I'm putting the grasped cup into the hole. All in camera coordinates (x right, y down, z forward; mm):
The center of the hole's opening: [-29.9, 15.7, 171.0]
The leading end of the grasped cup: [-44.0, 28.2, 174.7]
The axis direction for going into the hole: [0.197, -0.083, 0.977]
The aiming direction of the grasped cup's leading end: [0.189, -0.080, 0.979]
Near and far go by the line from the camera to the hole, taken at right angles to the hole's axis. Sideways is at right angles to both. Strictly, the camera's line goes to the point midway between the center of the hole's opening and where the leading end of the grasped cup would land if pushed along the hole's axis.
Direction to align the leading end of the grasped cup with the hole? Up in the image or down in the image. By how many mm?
Up, 5 mm
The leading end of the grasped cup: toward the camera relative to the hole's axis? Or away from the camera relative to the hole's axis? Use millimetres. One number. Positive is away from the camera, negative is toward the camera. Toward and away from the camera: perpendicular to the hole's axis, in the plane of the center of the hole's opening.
19
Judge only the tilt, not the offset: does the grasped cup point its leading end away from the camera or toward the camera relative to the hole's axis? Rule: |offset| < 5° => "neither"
neither
